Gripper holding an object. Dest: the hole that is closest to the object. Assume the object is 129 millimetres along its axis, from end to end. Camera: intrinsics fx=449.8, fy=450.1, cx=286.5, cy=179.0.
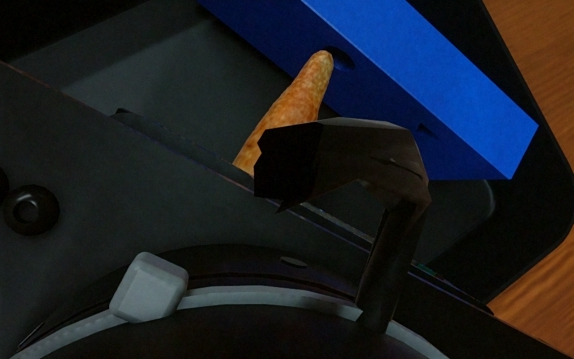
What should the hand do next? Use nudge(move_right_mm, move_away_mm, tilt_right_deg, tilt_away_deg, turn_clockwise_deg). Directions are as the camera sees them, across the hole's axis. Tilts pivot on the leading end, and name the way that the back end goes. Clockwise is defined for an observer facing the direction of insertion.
nudge(4.5, 6.6, -5, -6, 0)
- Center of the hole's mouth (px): (338, 59)
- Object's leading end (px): (327, 51)
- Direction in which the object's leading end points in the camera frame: [0.46, -0.89, 0.09]
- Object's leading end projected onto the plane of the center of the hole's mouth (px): (332, 44)
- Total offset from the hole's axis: 8 mm
